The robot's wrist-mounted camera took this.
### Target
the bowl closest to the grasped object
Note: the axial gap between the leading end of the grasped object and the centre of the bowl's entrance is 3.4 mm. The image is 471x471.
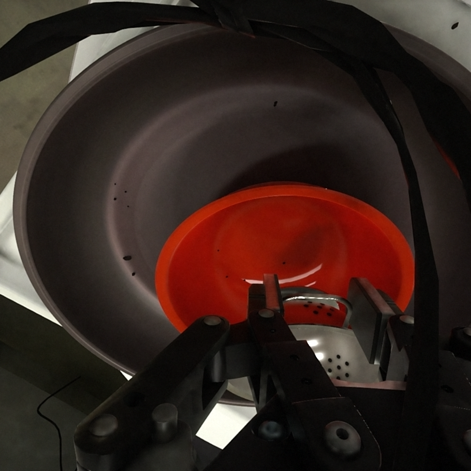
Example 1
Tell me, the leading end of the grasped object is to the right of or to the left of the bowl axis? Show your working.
Leading end at (294,312), bowl at (281,296)
Gap along the axis ≈ 3.4 mm
Pushed straight in, it lands at (294,308)
Its miss has a component of 11.9 px to the right
Scale that way ≈ 1.55 px/mm
Offset = 11.9 / 1.55 = 7.7 mm
=> right
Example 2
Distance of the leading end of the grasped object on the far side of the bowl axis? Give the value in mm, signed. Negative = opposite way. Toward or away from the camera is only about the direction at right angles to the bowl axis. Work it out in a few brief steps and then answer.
Leading end at (294,312), bowl at (281,296)
Gap along the axis ≈ 3.4 mm
Pushed straight in, it lands at (294,308)
Its miss has a component of 12.5 px further from the camera
Scale that way ≈ 1.04 px/mm
Offset = 12.5 / 1.04 = 12.0 mm
=> 12.0
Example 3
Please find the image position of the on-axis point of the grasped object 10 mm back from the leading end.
(295,326)
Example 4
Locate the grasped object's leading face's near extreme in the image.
(292,285)
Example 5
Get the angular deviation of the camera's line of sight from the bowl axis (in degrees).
47
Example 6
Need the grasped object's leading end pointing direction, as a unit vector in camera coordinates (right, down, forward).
[0.05, -0.69, 0.72]
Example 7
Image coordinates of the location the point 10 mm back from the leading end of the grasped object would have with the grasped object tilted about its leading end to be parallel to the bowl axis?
(295,325)
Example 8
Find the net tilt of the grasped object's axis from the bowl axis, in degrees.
6
